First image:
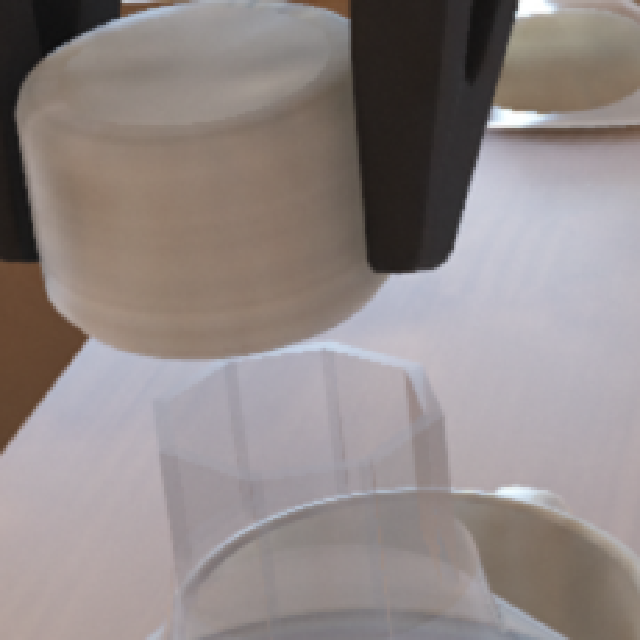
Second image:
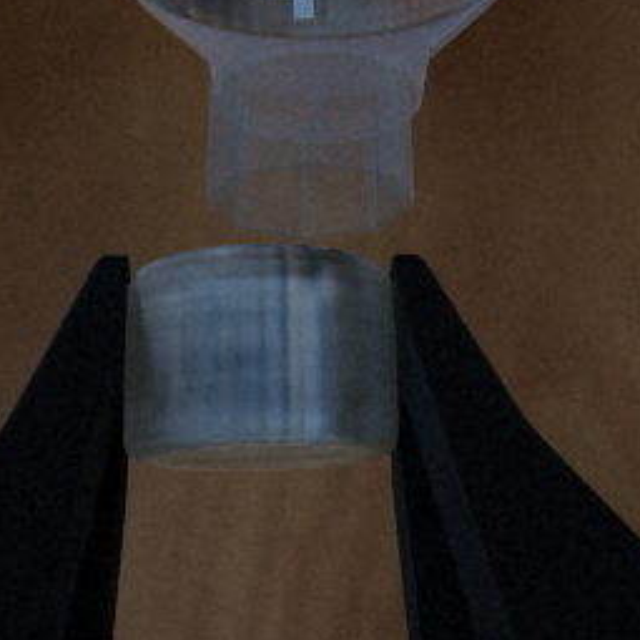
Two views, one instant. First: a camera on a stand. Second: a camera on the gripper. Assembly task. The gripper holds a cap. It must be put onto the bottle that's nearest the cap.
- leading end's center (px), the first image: [223, 275]
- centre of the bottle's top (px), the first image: [292, 406]
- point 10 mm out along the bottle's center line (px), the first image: [278, 294]
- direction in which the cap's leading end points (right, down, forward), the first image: [0.19, 0.88, 0.43]
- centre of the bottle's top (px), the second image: [310, 203]
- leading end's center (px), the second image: [259, 271]
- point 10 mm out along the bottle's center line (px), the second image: [311, 288]
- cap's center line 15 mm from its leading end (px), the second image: [261, 414]
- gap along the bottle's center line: 9.6 mm
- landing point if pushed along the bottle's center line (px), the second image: [260, 188]
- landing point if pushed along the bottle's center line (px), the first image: [237, 379]
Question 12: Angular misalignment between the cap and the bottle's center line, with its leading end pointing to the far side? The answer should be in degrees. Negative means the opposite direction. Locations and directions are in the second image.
-7
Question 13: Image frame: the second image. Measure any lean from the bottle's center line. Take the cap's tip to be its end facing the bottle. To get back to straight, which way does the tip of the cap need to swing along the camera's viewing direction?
Away from the camera
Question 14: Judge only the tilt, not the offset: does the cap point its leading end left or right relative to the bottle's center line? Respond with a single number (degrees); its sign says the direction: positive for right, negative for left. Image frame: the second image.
-1
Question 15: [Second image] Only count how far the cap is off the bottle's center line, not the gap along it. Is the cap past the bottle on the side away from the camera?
No
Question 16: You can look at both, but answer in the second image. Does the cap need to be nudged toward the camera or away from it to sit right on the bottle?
Away from it
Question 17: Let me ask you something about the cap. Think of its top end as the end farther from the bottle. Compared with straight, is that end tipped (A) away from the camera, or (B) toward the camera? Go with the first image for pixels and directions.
B
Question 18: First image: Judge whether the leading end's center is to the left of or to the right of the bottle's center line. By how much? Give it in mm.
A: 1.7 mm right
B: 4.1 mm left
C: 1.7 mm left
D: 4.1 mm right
B
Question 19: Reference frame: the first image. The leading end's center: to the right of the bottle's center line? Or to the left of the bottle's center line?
left
